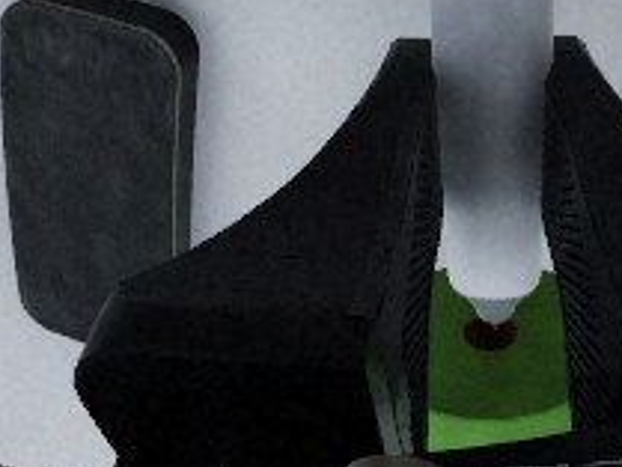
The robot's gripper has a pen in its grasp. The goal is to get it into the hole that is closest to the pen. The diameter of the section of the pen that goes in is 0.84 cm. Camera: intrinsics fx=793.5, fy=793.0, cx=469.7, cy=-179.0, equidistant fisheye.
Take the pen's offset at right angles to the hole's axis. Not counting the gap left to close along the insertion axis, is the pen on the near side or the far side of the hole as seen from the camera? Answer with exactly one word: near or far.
near

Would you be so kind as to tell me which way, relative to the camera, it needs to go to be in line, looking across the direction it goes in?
Away from the camera

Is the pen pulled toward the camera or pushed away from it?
pulled

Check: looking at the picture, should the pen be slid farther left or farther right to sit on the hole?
Farther left

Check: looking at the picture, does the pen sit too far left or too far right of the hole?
Too far right

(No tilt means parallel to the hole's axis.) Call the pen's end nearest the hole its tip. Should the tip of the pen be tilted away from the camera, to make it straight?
No
